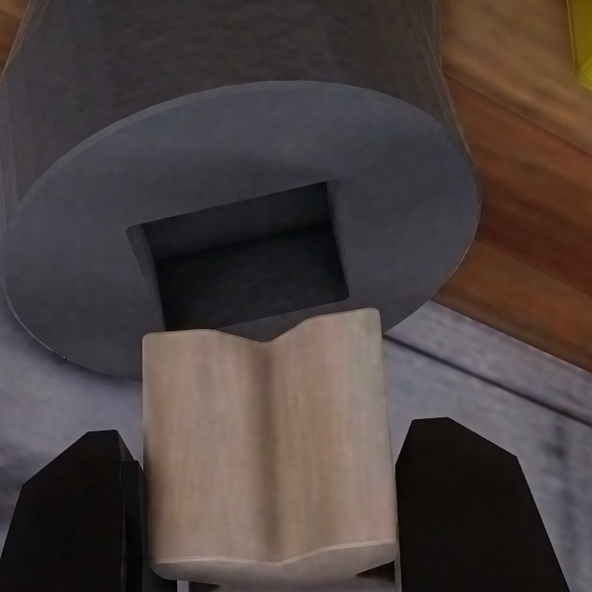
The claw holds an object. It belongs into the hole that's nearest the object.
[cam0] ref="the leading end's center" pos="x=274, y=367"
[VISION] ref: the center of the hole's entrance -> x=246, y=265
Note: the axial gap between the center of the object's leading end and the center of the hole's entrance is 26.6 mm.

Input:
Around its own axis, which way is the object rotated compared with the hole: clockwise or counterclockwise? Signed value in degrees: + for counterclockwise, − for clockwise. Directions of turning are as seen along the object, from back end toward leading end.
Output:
3

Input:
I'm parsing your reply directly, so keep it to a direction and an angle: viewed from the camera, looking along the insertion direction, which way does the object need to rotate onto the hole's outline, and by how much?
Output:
clockwise 3°

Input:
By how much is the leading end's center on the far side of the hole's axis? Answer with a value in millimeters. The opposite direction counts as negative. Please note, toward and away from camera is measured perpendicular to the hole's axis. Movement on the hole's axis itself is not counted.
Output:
-17.7

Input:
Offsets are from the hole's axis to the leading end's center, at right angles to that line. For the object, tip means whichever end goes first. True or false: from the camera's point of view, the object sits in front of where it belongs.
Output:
True

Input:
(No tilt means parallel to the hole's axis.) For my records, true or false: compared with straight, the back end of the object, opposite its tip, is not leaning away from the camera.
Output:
False

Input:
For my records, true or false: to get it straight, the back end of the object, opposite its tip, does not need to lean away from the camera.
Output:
True

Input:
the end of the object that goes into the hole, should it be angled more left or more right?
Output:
left

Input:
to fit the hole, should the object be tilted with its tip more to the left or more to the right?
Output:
left

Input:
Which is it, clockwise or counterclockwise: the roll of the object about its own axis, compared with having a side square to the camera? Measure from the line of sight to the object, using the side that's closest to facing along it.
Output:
Counterclockwise

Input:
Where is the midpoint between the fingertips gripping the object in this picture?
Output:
x=274, y=473

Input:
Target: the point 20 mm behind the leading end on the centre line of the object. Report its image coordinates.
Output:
x=283, y=540

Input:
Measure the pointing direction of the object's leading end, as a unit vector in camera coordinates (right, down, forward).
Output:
[-0.05, -0.94, 0.34]

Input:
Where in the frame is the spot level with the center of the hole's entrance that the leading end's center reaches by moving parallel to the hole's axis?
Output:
x=234, y=182
